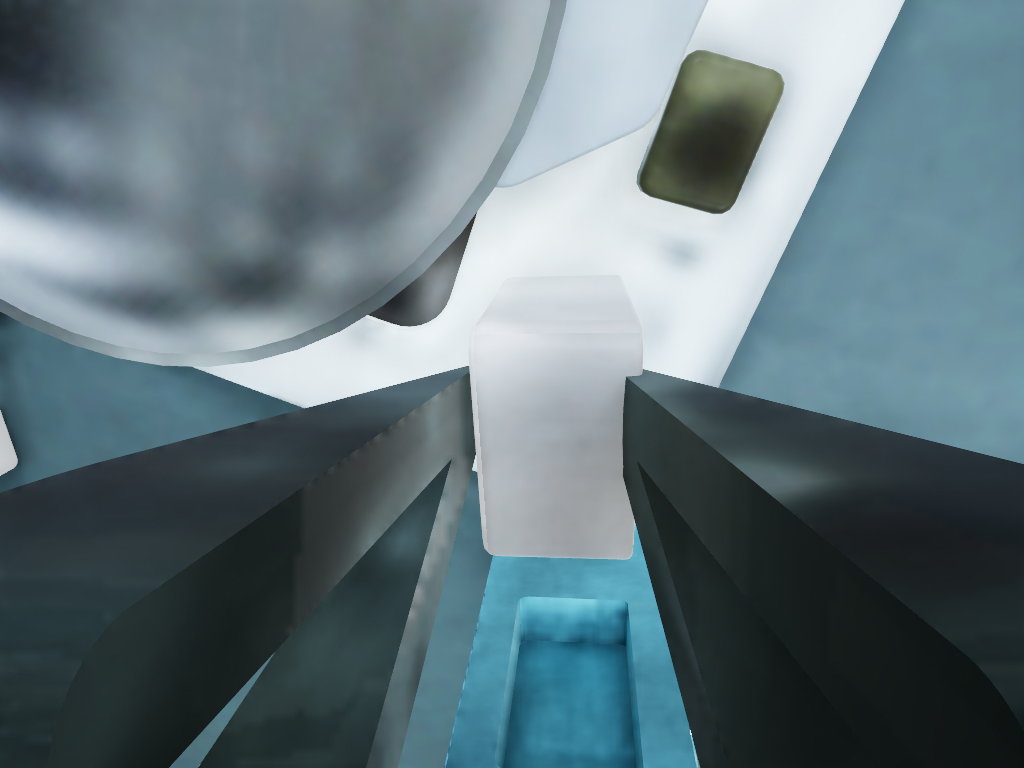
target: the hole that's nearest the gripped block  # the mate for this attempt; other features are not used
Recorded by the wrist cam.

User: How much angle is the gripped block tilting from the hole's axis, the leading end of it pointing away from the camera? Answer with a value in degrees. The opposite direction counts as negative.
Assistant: 4

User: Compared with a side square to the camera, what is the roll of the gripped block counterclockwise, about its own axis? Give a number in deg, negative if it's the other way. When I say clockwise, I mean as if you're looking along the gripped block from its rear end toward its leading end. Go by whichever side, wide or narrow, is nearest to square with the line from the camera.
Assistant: -2

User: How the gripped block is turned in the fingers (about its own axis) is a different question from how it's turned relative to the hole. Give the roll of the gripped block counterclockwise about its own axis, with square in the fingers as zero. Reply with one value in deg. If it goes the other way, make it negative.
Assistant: -1
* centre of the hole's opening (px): (570, 671)
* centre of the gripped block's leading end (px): (560, 492)
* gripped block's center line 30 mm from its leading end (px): (558, 329)
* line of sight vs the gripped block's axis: 58 deg
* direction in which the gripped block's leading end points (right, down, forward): [0.04, 0.92, 0.39]
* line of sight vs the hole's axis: 48 deg
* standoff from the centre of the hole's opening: 38.3 mm
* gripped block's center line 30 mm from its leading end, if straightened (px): (559, 325)
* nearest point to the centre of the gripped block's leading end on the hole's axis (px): (570, 494)
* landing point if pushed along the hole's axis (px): (561, 669)
